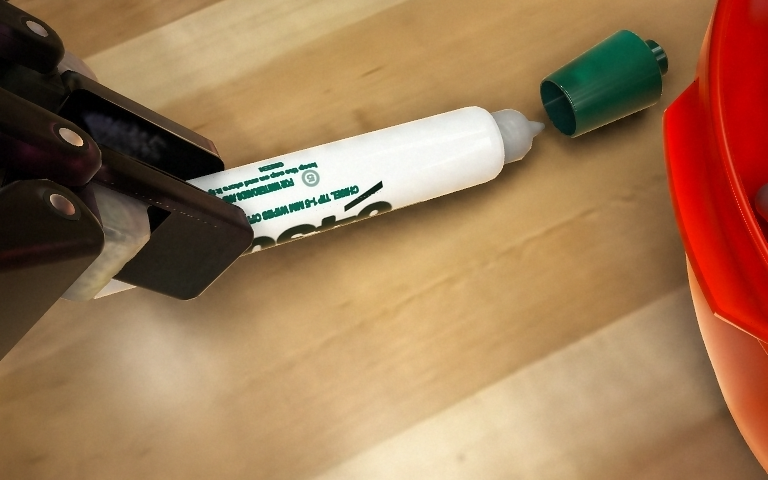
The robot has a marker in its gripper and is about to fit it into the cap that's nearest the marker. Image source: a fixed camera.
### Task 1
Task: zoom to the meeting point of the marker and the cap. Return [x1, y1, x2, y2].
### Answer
[330, 30, 630, 330]
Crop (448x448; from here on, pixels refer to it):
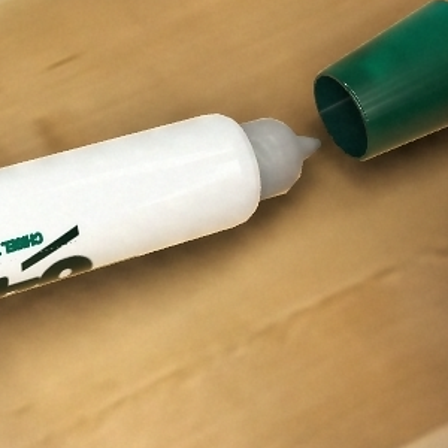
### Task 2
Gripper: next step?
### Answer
Swing the marker's rear end 10 degrees toward the bottom of the picture and 8 degrees further from the camera, pivoting on its leading end. Shift the marker 2.0 mm toward the top of the picture and 1.4 mm nearer to the camera. Then guide it straight in.
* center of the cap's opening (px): (340, 116)
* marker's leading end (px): (318, 142)
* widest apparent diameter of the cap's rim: 90 px
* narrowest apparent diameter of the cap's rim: 36 px
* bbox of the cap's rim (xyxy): [315, 75, 367, 157]
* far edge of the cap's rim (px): (325, 125)
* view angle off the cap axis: 67 degrees
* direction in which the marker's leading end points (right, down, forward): [0.91, -0.28, 0.31]
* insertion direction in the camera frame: [0.87, -0.46, 0.17]
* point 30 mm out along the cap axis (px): (173, 204)
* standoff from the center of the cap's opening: 4.5 mm
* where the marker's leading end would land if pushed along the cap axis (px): (343, 130)
